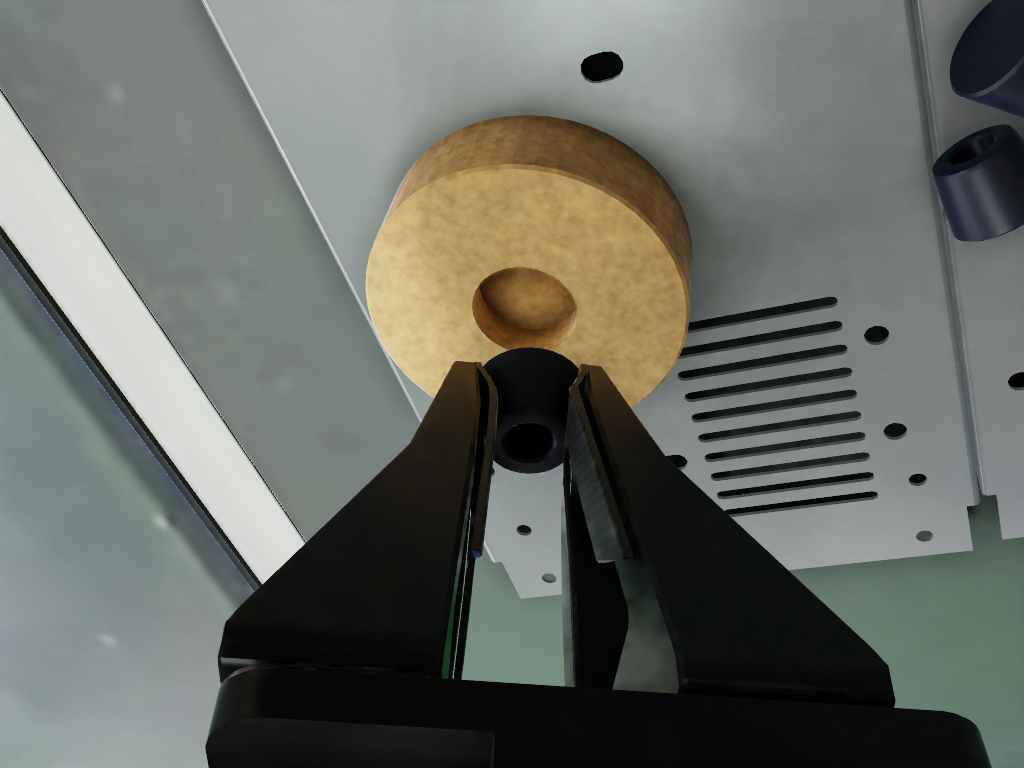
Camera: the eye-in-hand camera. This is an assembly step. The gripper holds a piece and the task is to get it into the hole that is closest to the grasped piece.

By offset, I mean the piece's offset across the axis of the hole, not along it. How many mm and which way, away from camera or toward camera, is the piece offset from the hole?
6 mm toward the camera.
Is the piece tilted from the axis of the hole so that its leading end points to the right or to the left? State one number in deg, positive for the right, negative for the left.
-7
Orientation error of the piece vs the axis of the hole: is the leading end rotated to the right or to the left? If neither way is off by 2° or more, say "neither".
Left
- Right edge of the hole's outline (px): (576, 323)
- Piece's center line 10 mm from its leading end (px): (529, 431)
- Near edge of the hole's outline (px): (533, 268)
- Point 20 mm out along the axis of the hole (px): (507, 380)
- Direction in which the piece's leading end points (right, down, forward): [0.03, -0.65, 0.76]
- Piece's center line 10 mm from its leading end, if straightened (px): (521, 430)
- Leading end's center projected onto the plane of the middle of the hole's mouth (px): (551, 291)
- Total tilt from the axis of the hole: 7°
